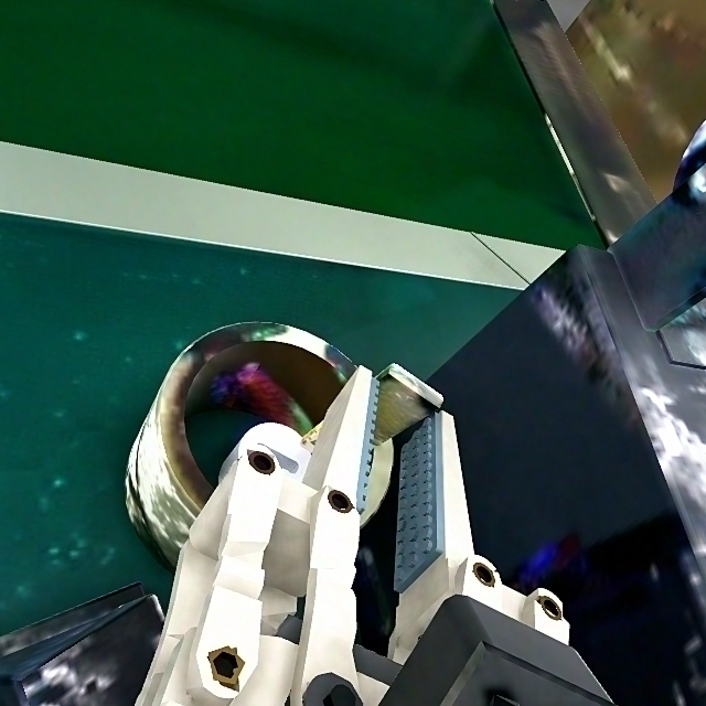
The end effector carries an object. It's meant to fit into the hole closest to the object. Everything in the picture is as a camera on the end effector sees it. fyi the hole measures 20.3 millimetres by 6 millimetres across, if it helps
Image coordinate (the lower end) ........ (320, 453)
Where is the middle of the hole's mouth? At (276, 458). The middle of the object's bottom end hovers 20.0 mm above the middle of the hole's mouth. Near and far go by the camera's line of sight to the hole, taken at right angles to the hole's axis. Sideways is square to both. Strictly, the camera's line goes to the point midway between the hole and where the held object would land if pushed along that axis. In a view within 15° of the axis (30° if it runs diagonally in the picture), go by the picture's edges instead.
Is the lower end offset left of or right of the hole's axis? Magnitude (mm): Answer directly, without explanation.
right, 11.6 mm
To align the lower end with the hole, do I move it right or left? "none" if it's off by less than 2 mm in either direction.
left
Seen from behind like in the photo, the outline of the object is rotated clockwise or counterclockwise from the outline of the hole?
clockwise
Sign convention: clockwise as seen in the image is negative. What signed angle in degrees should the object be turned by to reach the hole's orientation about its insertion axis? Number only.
5.0
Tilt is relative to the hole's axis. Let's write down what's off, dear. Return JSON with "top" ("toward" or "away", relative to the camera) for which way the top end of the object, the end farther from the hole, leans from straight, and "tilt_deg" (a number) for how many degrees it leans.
{"top": "toward", "tilt_deg": 9.1}
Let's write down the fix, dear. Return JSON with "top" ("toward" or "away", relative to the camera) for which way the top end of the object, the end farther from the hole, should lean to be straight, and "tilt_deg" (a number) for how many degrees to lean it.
{"top": "away", "tilt_deg": 9.1}
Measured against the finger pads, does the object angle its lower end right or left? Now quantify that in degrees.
right, 0.4 degrees
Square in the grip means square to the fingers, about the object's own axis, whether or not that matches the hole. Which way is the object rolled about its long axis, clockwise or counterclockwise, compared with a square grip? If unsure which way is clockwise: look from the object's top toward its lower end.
clockwise
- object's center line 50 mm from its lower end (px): (373, 416)
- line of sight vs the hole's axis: 30.8 degrees
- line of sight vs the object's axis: 25.0 degrees
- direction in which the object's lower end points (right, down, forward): [-0.39, 0.38, 0.84]
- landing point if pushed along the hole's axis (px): (301, 472)
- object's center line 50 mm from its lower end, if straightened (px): (379, 395)
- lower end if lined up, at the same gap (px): (294, 438)
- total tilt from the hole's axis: 9.7 degrees
